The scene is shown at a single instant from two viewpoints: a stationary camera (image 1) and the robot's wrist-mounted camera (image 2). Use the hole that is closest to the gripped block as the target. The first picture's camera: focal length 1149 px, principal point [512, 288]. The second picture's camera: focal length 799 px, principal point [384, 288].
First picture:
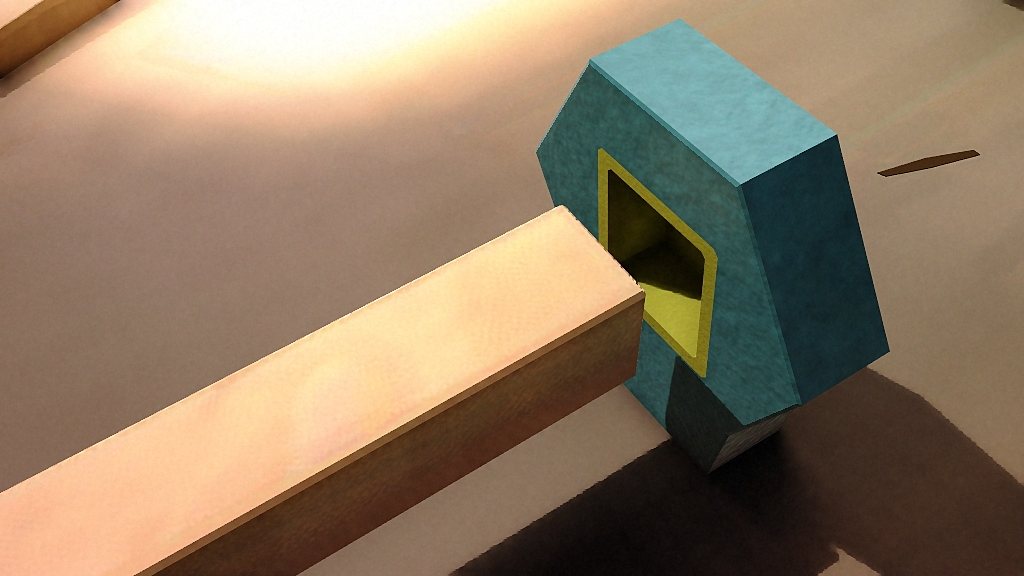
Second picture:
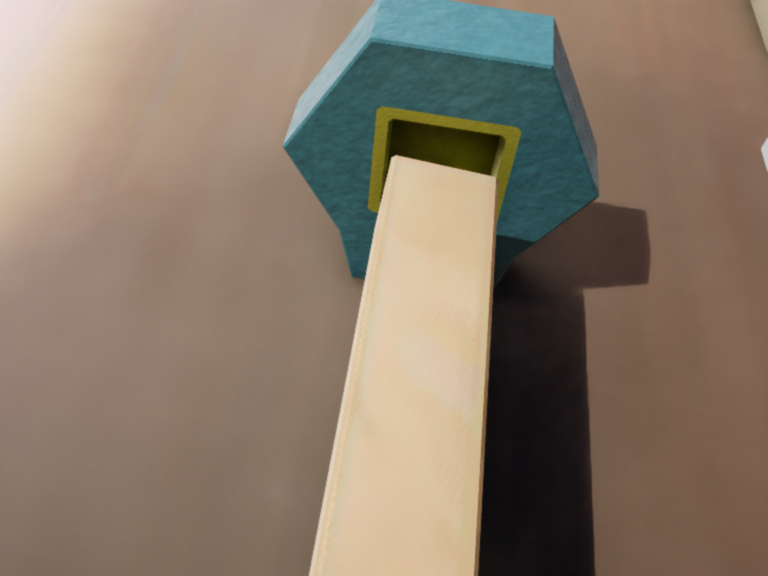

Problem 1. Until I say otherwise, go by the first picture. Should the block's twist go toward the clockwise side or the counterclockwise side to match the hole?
counterclockwise
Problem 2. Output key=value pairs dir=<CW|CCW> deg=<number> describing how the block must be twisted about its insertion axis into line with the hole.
dir=CCW deg=5.2
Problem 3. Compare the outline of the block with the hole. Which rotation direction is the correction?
Counterclockwise
